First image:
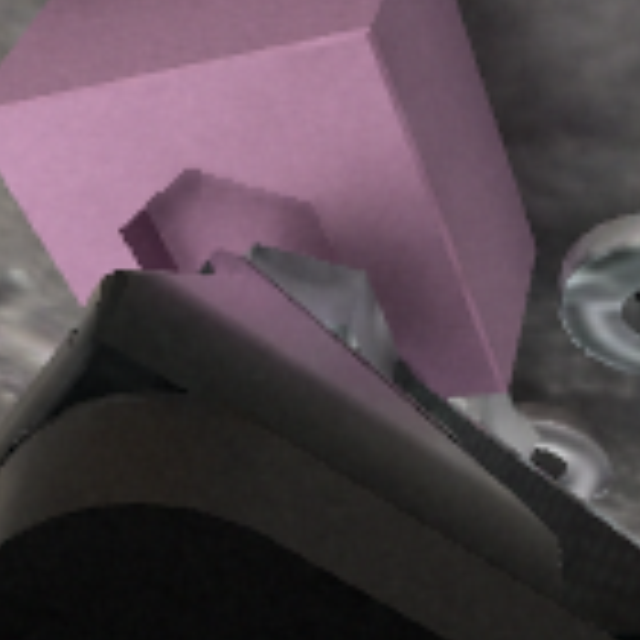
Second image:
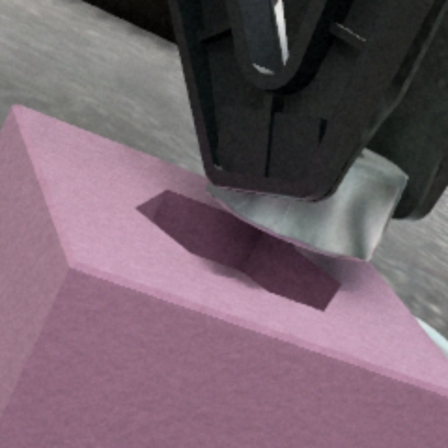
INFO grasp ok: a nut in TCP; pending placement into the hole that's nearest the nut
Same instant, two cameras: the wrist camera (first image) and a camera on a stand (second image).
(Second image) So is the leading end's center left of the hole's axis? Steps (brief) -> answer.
Leading end at [291, 225], hole at [242, 247]
Gap along the axis ≈ 2.7 mm
Pushed straight in, it lands at [280, 247]
Its miss has a component of 34.3 px right
Scale that way ≈ 9.29 px/mm
Offset = 34.3 / 9.29 = 3.7 mm
Answer: No
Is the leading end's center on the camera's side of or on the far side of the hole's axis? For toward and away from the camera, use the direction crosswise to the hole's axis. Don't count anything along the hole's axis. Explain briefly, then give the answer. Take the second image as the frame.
The second image: leading end at [291, 225], hole at [242, 247]
The first image: leading end at [296, 323], hole at [235, 264]
Let g be the gap along the axis, d the offset away from the second image's camera, and s the offset to the right in the second image
s ≈ 3.7 mm
In the second image it looks 4.6 mm out along the axis: 0.96 g + 0.26 d = 4.6
In the first image it looks 8.2 mm across the axis (right is positive): 0.96 d + 0.28 s = 8.2
Solving: g = 2.8 mm, d = 7.5 mm
Answer: Far side
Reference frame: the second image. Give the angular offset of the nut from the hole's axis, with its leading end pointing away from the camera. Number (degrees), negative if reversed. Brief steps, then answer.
If it were straight, the nut would be seen about 76° from end-on
It's seen about 79° from end-on
Its rear end leans 79 - 76 = 3° away from the camera, so its leading end points towards the camera
Answer: -3
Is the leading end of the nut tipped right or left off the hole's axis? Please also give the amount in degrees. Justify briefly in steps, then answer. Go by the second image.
Leading end at [291, 225]
10 mm back along its center line: [326, 141]
If it were straight, that would be at [333, 145]
The difference has a component of 7.6 px left
At about 9.3 px/mm, that's 7.6 / 9.3 = 0.8 mm
Its rear end leans asin(0.8 / 10) = 5° that way, so its leading end points right
Answer: Right, 5°
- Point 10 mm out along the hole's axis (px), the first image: [205, 331]
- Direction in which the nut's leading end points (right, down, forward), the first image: [0.25, -0.64, 0.73]
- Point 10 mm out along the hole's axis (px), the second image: [284, 163]
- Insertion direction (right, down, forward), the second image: [-0.44, 0.84, 0.32]
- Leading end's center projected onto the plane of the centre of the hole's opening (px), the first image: [303, 305]
